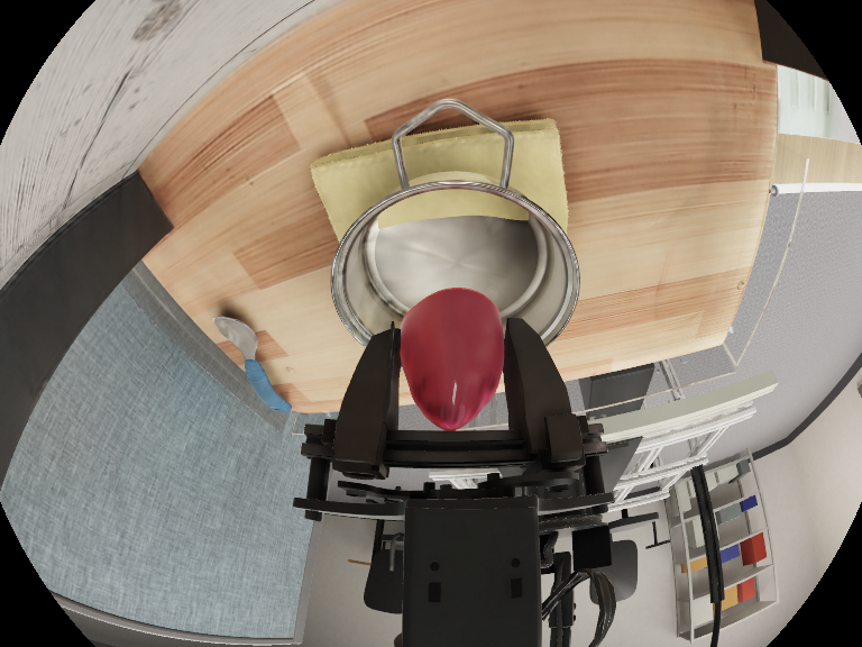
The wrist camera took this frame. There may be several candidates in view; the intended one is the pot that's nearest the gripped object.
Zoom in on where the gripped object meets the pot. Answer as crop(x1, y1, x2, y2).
crop(240, 0, 750, 510)
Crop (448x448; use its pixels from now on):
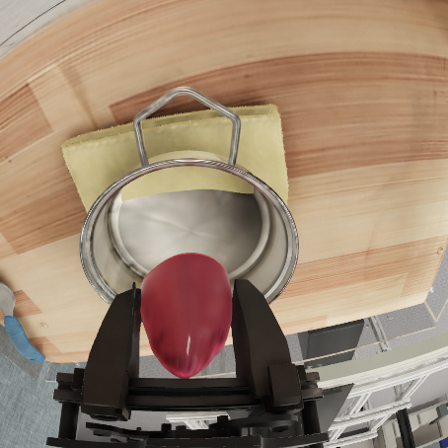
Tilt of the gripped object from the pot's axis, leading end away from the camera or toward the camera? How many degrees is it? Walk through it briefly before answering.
Leading end at [186, 285]
30 mm back along its center line: [188, 345]
If it were straight, that would be at [184, 340]
The difference has a component of 5.3 px away from the camera
At about 1.36 px/mm, that's 5.3 / 1.36 = 3.9 mm
Its rear end leans asin(3.9 / 30) = 7° that way, so its leading end points toward the camera
=> Toward, 7 deg
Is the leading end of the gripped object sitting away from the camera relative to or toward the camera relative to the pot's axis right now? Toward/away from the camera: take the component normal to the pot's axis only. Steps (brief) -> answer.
Leading end at [186, 285], pot at [187, 267]
Gap along the axis ≈ 3.9 mm
Pushed straight in, it lands at [187, 279]
Its miss has a component of 12.0 px away from the camera
Scale that way ≈ 1.59 px/mm
Offset = 12.0 / 1.59 = 7.5 mm
=> Away
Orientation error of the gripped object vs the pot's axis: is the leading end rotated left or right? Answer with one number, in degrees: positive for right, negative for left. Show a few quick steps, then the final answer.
Leading end at [186, 285]
30 mm back along its center line: [188, 345]
If it were straight, that would be at [184, 340]
The difference has a component of 4.6 px right
At about 2.55 px/mm, that's 4.6 / 2.55 = 1.8 mm
Its rear end leans asin(1.8 / 30) = 3° that way, so its leading end points left
=> -3
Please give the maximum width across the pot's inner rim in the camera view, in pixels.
212 px
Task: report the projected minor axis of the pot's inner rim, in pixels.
167 px
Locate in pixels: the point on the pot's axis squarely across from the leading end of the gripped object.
[187, 273]
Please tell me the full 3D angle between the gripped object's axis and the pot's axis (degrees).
8 deg
